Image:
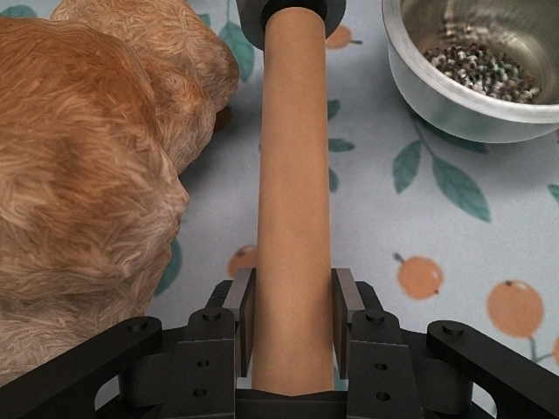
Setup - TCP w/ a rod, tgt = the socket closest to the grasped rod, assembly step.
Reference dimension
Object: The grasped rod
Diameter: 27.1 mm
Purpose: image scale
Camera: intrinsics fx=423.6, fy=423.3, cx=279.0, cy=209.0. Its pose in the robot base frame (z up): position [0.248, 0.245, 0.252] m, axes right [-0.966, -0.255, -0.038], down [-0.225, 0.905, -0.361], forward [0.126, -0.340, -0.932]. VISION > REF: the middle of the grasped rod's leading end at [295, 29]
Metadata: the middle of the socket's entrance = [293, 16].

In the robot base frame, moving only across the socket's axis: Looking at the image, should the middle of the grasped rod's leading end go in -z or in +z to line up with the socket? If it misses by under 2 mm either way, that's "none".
+z

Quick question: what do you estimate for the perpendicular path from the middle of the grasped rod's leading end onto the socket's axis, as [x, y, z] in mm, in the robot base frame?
[-0.2, -0.1, 2.7]

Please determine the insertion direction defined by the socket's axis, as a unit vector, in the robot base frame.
[0.43, -0.90, 0.00]

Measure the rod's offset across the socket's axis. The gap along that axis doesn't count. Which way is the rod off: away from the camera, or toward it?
away

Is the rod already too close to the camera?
No
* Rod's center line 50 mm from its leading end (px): [294, 123]
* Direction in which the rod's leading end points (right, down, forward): [0.02, -0.93, 0.36]
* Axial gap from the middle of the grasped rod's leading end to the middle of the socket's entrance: 4.6 mm
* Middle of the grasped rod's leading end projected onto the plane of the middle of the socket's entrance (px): [293, 21]
